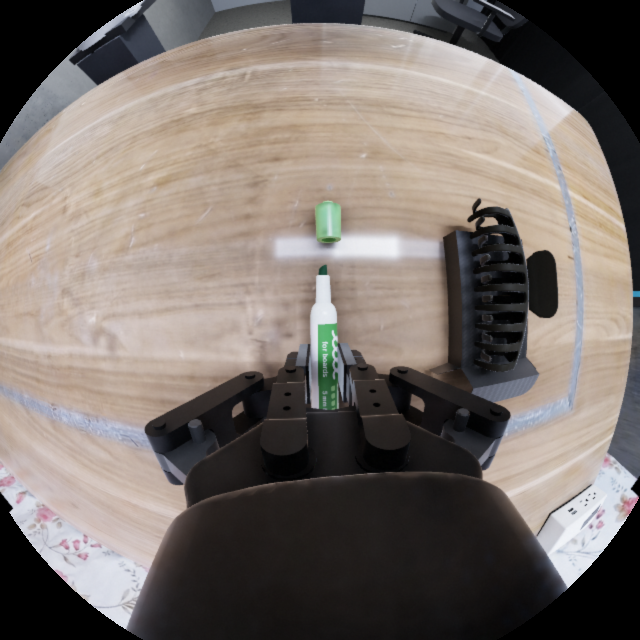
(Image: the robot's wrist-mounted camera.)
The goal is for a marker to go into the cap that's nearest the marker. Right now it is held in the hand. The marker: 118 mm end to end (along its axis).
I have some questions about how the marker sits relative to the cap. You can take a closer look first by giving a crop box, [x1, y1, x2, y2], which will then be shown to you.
[260, 210, 370, 320]
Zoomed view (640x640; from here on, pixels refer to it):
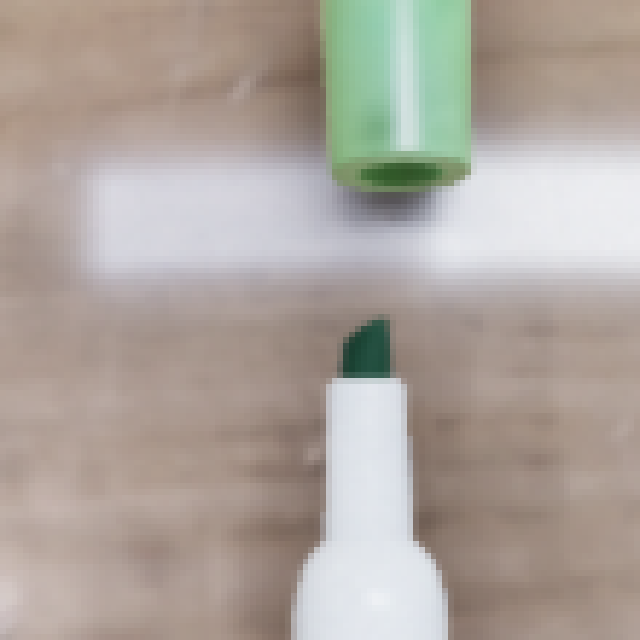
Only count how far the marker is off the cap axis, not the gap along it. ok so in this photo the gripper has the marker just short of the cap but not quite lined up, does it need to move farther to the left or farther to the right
farther to the right
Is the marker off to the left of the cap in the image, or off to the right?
It's off to the left.
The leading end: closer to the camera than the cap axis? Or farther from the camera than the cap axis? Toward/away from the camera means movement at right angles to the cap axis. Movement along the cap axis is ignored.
Closer
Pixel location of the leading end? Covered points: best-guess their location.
(372, 317)
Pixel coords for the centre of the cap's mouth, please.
(401, 174)
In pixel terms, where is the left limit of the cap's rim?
(357, 175)
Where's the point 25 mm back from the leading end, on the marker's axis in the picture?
(377, 558)
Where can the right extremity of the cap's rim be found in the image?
(444, 173)
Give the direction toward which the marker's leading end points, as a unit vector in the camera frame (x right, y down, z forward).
[-0.02, -1.00, -0.10]
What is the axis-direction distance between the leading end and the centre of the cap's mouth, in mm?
17 mm
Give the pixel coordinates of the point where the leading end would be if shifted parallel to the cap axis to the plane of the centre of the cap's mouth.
(369, 156)
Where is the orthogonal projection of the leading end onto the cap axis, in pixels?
(405, 328)
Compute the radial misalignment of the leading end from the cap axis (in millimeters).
8 mm
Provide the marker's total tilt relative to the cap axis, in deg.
3°
